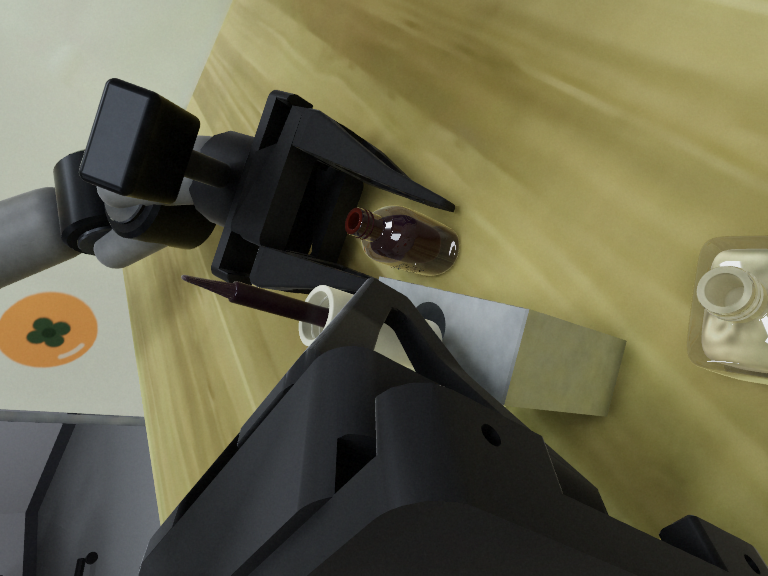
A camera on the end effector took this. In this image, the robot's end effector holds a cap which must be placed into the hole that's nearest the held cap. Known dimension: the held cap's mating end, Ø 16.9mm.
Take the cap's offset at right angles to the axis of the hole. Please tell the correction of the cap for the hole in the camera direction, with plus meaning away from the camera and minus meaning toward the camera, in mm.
+3.0 mm
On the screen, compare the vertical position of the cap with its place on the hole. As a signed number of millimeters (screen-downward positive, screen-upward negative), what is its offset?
+5.2 mm
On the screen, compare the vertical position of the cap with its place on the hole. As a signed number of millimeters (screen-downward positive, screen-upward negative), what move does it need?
-5.2 mm
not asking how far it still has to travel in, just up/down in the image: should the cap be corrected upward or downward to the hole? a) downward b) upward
b
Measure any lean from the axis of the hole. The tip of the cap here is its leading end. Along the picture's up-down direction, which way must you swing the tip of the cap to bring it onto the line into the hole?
Upward
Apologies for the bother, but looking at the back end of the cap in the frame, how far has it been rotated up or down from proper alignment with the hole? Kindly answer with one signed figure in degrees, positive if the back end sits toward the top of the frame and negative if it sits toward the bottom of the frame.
+3°
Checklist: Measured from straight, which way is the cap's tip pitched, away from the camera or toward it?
The tip is pitched 4° toward the camera.
